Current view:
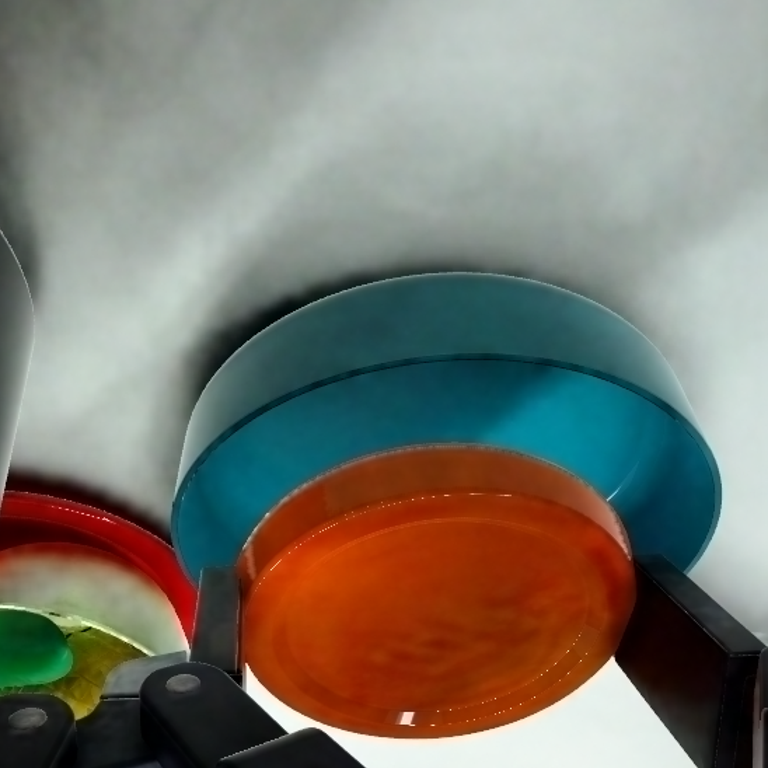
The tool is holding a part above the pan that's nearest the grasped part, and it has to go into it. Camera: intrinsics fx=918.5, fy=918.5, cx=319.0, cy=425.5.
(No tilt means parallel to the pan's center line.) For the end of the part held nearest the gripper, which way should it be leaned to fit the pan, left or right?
left
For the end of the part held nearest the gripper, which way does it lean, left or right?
right
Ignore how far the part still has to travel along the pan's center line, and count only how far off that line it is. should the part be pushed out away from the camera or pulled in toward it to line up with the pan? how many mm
pushed out away from the camera, 20 mm
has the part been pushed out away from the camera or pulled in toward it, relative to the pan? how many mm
pulled in toward the camera, 20 mm
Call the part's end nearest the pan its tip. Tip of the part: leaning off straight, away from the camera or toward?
Away
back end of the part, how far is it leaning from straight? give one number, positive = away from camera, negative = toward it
-6°
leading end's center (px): (426, 582)
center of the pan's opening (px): (438, 544)
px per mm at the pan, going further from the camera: 2.7
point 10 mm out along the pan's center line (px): (442, 584)
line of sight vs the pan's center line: 56°
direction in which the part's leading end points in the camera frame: [-0.07, -0.66, 0.75]
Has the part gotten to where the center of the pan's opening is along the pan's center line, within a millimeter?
no
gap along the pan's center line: 22 mm
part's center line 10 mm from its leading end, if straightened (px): (430, 631)
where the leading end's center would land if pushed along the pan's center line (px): (418, 487)
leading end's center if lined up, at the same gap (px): (447, 636)
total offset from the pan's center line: 20 mm
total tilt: 8°
